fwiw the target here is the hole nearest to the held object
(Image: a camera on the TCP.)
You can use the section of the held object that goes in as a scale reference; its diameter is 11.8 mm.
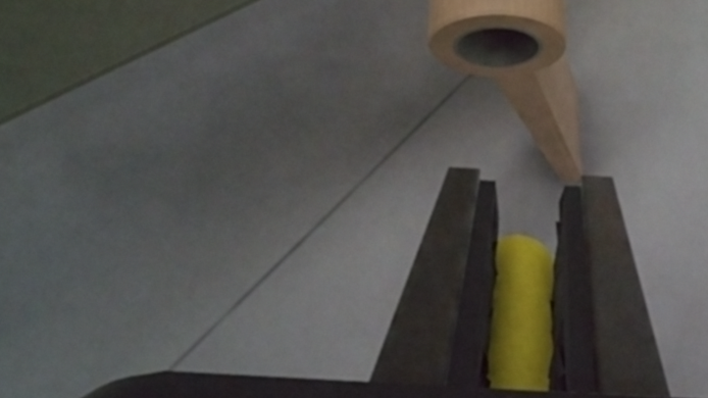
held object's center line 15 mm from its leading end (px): (518, 348)
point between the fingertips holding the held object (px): (525, 261)
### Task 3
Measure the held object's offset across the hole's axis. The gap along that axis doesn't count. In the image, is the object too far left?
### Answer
No
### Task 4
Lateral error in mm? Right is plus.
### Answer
2.4 mm
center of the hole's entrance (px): (498, 47)
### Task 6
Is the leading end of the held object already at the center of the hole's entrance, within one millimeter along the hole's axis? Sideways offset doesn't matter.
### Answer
no
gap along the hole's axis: 30.1 mm
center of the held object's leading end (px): (516, 238)
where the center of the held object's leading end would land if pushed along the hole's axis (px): (513, 42)
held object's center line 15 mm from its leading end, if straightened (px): (517, 351)
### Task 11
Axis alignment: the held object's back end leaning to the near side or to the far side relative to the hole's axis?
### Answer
near side
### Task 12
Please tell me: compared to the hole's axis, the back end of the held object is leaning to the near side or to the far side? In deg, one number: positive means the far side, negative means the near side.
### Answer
-8
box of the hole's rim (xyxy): [456, 28, 538, 65]
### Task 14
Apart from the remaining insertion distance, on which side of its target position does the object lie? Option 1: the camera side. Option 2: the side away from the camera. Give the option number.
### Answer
1
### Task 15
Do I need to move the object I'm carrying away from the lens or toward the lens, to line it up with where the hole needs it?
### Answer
I need to move it away from the lens.
